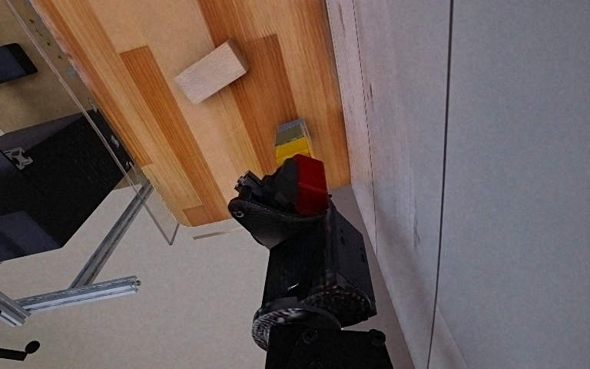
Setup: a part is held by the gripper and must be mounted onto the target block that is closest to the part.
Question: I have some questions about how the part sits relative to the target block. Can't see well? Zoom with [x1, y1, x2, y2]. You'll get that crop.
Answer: [250, 110, 370, 230]
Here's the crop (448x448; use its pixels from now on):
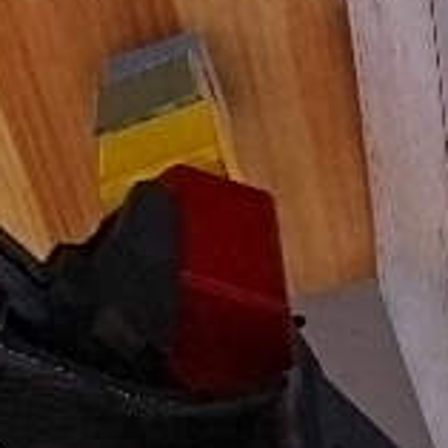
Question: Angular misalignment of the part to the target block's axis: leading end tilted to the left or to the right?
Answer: right
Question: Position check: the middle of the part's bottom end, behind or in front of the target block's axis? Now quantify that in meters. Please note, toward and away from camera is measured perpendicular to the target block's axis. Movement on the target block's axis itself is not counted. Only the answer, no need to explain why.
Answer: in front, 0.004 m
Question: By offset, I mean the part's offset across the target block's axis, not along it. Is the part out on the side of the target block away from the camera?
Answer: No
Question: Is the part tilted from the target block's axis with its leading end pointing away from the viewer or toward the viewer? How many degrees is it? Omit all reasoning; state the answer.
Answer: 0 degrees
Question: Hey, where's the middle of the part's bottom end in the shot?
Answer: (193, 246)
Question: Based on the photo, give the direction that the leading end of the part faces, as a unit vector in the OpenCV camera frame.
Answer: [0.01, -0.57, 0.82]
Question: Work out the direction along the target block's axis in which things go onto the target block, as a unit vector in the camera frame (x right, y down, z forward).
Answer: [-0.03, -0.56, 0.83]
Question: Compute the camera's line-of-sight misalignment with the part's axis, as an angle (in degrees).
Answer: 33 degrees
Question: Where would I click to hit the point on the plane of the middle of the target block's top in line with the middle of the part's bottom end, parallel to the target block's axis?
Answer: (189, 206)
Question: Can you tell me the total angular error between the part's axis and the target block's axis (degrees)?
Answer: 3 degrees
